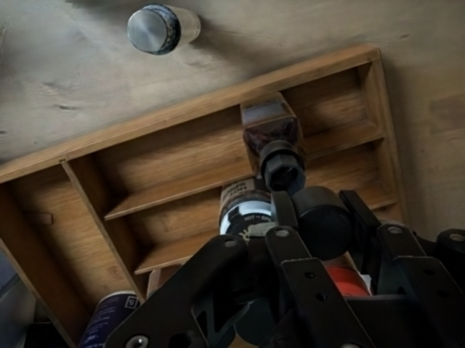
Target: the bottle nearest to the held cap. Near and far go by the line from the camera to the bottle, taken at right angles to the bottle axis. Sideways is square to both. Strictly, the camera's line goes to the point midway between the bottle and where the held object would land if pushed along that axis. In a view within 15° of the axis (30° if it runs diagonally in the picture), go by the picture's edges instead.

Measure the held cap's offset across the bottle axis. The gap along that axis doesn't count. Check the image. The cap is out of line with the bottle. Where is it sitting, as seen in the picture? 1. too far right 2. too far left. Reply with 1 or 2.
1

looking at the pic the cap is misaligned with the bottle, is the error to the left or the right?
to the right

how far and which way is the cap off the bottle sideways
8 mm right

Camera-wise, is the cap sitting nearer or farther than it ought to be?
farther

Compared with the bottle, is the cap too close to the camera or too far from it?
Too far
